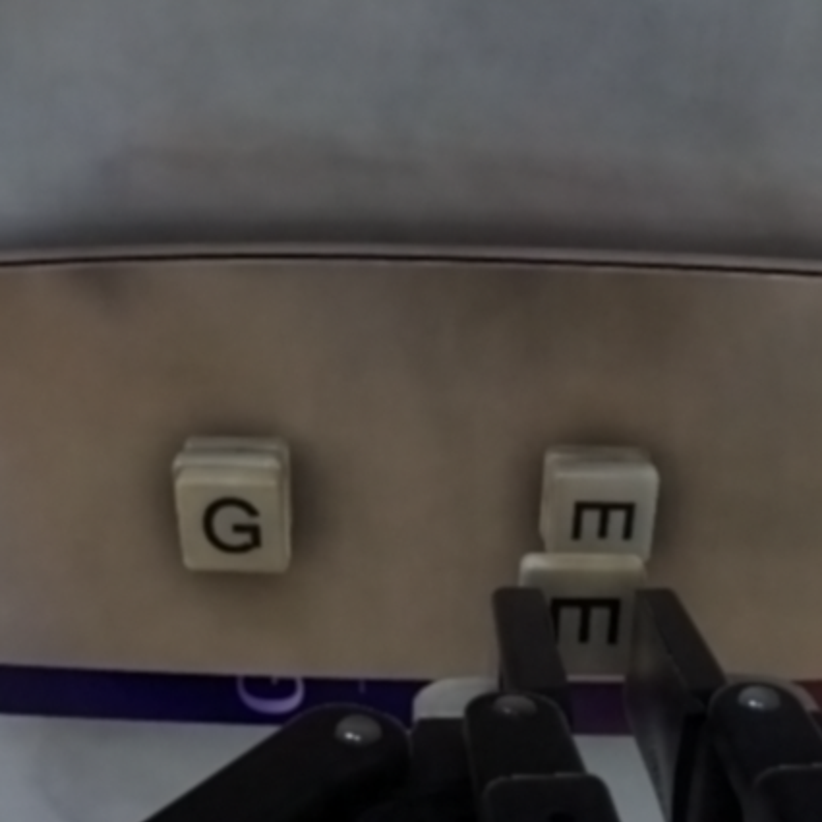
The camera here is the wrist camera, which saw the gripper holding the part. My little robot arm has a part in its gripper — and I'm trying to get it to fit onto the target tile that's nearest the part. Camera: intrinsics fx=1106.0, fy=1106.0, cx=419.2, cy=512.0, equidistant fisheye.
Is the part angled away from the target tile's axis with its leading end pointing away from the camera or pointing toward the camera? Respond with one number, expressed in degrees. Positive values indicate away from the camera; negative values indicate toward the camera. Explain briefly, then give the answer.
If it were straight, the part would be seen about 36° from end-on
It's seen about 24° from end-on
Its rear end leans 36 - 24 = 12° toward the camera, so its leading end points away from the camera
So: 12
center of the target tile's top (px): (602, 521)
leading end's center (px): (577, 609)
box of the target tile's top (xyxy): [546, 472, 661, 566]
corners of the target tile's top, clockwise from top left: (553, 472), (661, 474), (649, 566), (546, 565)
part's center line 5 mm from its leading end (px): (581, 622)
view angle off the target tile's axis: 31 degrees
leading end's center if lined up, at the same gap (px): (623, 607)
